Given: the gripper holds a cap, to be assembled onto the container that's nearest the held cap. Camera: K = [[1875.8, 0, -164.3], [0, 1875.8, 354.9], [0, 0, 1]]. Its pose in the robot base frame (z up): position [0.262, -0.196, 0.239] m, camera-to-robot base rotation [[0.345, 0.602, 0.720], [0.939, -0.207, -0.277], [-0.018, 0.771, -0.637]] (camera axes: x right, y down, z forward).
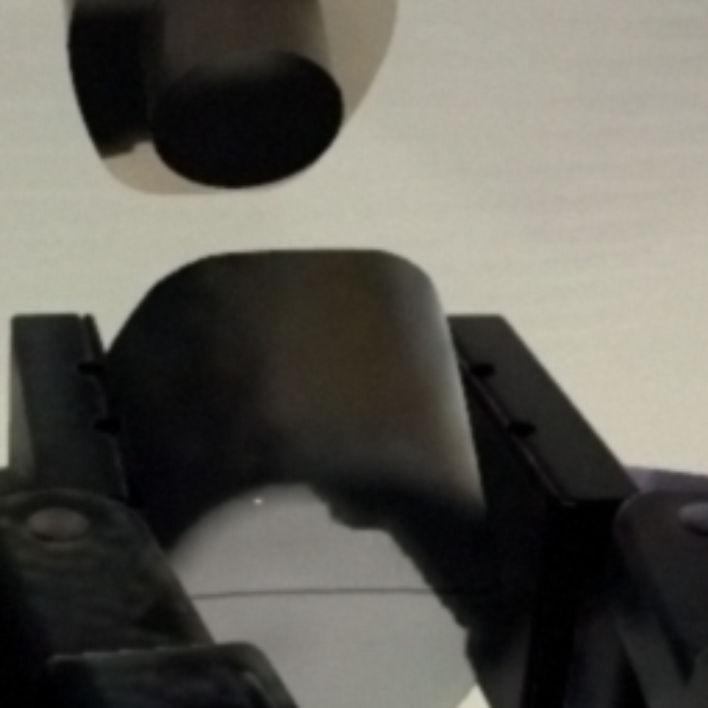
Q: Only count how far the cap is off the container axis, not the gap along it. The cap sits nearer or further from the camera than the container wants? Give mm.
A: Further, 4 mm.
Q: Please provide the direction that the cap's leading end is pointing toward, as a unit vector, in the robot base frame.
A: [0.01, -0.02, -1.00]
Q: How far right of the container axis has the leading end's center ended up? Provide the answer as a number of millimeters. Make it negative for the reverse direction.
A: -3
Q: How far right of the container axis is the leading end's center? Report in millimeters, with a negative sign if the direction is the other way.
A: -3
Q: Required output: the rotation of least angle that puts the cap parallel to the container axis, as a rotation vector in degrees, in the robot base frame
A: [1, 0, 0]
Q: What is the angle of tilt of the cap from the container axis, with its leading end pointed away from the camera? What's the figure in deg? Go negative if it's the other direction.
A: 0
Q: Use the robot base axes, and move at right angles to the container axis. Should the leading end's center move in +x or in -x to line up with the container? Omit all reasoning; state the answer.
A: -x
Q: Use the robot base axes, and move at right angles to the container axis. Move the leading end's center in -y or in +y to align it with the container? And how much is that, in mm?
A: +y, 4 mm
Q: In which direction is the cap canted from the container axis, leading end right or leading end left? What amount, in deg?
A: Left, 1°
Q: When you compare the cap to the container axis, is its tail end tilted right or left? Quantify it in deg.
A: Right, 1°
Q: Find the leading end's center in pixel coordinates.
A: [262, 431]
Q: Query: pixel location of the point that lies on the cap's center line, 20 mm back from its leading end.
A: [298, 632]
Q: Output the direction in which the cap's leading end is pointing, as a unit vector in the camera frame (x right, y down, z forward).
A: [0.01, -0.76, 0.65]
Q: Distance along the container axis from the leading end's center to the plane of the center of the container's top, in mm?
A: 33 mm
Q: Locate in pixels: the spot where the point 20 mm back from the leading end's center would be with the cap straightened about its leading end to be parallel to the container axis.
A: [294, 633]
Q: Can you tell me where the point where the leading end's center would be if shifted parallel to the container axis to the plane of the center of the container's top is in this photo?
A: [218, 158]
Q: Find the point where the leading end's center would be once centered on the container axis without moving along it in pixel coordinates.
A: [297, 396]
